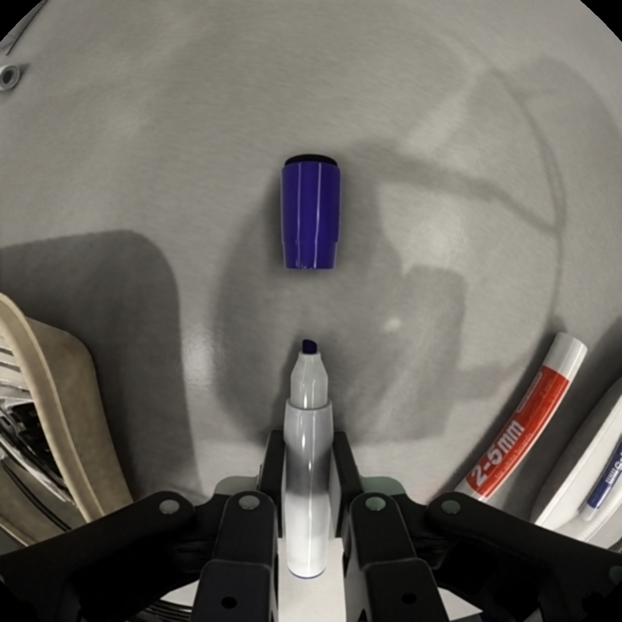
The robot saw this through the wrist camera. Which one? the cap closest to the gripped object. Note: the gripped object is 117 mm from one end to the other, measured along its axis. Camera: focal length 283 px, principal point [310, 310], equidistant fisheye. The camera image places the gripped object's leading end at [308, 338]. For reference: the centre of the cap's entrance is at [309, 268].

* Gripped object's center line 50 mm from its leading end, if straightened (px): [307, 463]
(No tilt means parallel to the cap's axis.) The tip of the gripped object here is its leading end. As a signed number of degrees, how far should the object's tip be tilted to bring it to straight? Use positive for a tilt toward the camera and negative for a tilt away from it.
+4°
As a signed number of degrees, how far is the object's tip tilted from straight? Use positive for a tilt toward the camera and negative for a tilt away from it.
-4°
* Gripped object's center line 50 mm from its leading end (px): [306, 469]
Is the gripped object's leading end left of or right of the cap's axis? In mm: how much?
Left, 0.1 mm
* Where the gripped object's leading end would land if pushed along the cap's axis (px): [309, 268]
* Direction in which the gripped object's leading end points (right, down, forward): [0.01, -1.00, -0.09]
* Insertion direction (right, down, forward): [0.01, -0.99, -0.16]
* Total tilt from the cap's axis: 4°
